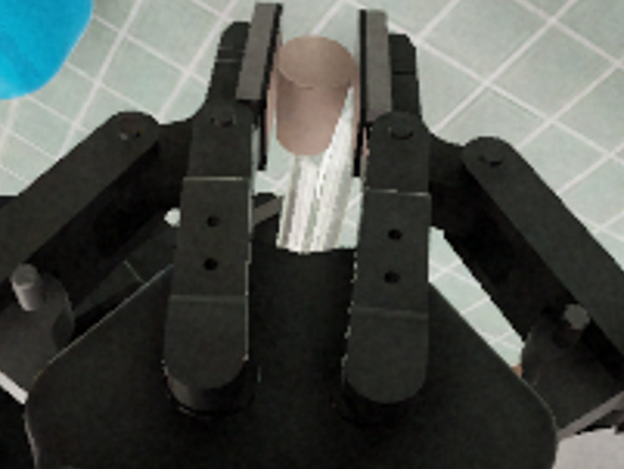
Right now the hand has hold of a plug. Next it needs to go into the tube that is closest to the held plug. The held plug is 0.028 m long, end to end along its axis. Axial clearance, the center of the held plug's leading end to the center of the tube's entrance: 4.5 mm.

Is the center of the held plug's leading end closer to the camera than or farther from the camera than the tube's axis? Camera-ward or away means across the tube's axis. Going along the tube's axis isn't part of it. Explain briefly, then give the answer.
Leading end at (304, 135), tube at (328, 141)
Gap along the axis ≈ 4.5 mm
Pushed straight in, it lands at (302, 146)
Its miss has a component of 9.2 px closer to the camera
Scale that way ≈ 2.84 px/mm
Offset = 9.2 / 2.84 = 3.2 mm
Answer: closer
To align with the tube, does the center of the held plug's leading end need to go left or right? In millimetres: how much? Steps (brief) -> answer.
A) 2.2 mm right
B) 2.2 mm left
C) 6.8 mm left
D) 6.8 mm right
Leading end at (304, 135), tube at (328, 141)
Gap along the axis ≈ 4.5 mm
Pushed straight in, it lands at (302, 146)
Its miss has a component of 25.2 px left
Scale that way ≈ 3.69 px/mm
Offset = 25.2 / 3.69 = 6.8 mm
Answer: D
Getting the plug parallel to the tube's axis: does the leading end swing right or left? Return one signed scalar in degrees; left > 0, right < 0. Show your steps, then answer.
Leading end at (304, 135)
20 mm back along its center line: (312, 82)
If it were straight, that would be at (313, 85)
The difference has a component of 1.0 px left
At about 4.02 px/mm, that's 1.0 / 4.02 = 0.2 mm
Its tail end leans asin(0.2 / 20) = 1° that way, so its leading end points right
Answer: 1
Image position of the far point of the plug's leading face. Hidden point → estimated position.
(308, 115)
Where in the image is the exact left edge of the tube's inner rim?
(298, 135)
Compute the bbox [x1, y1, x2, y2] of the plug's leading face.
[274, 114, 333, 158]
